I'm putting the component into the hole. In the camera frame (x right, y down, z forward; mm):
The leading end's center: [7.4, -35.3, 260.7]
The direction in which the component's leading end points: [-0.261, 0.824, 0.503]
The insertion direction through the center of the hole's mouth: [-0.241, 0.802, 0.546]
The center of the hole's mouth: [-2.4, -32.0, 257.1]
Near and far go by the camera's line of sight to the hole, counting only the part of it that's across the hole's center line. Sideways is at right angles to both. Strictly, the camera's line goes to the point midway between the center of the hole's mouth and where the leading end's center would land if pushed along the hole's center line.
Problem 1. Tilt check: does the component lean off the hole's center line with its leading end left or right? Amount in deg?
1 degree left
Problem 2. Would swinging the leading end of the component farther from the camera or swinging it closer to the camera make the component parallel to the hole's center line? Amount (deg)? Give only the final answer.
3 degrees farther
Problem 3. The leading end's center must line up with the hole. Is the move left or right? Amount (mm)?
8.7 mm left
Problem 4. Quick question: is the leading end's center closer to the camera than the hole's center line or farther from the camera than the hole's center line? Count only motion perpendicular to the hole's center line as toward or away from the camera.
Farther
